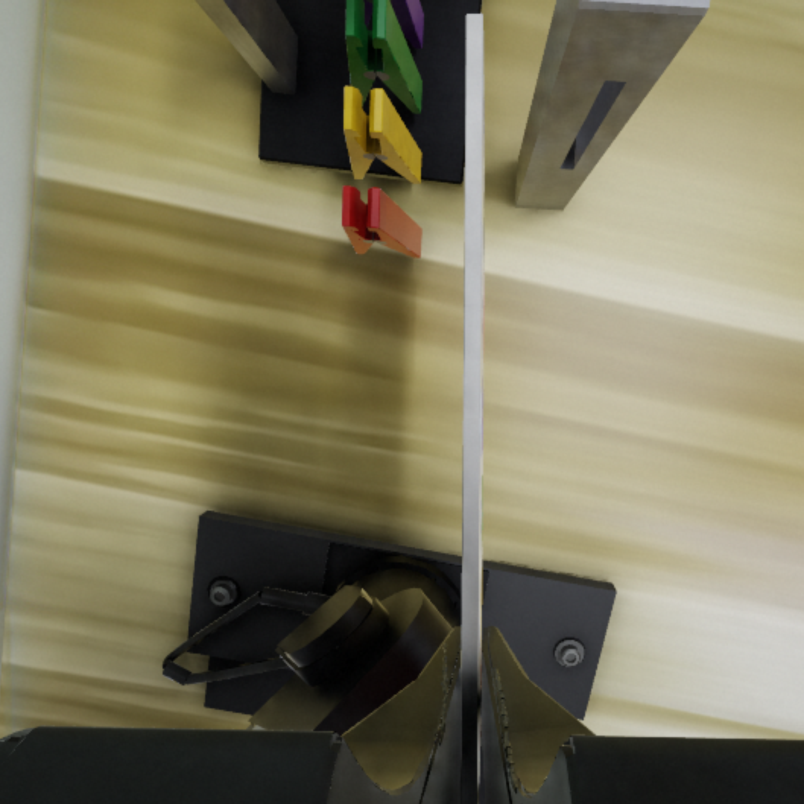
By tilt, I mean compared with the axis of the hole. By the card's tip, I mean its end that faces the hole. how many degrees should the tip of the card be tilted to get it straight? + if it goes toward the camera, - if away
+13.0°
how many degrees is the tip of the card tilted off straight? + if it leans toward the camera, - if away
-13.0°
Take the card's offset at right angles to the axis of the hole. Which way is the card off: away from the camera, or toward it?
toward
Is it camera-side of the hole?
Yes.
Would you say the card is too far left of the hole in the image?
Yes
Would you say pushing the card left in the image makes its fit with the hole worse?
Yes
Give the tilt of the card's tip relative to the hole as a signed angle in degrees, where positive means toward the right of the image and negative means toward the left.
-3.8°
